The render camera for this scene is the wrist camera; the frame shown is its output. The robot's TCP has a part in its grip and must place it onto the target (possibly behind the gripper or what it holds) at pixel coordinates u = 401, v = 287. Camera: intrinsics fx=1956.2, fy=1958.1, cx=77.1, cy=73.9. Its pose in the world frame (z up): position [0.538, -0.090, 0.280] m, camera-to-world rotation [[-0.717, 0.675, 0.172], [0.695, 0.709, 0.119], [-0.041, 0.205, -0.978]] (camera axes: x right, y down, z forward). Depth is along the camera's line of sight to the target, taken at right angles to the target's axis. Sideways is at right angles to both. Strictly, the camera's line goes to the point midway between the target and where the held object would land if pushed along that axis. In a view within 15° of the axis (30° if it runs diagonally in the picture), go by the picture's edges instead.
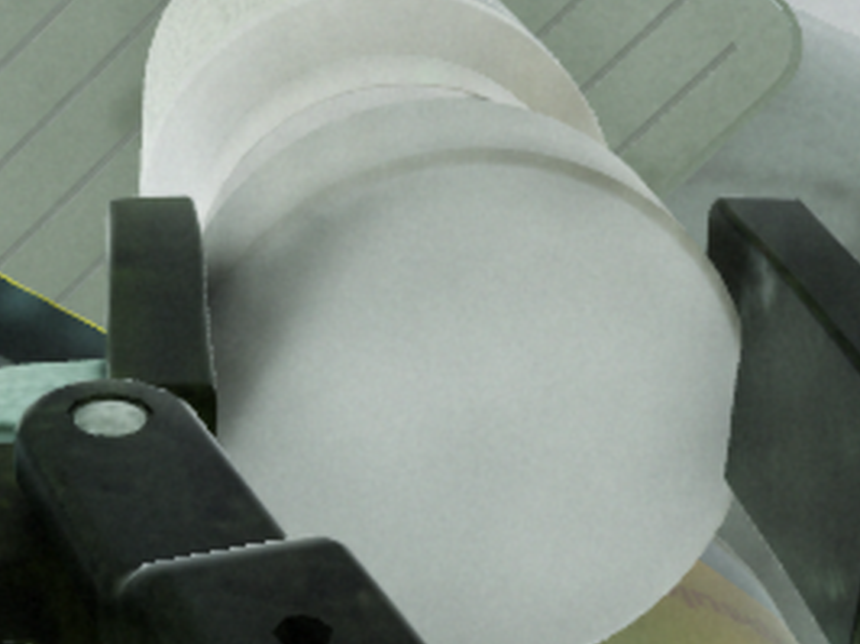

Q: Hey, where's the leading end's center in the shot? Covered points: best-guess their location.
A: x=431, y=352
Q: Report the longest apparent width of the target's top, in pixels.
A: 424 px
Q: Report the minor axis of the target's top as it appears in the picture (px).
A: 395 px
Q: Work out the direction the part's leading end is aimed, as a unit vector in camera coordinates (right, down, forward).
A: [0.00, -0.26, 0.97]
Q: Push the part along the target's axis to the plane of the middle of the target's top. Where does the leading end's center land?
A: x=405, y=286
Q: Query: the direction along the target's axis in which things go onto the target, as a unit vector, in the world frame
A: [0.00, 0.00, -1.00]
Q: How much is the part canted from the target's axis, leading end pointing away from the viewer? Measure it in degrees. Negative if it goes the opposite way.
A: -4
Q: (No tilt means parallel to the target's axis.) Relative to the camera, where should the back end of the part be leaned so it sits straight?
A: Toward the camera
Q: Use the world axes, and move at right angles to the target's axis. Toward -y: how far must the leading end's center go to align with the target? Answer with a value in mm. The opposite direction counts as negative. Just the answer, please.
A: 0.2
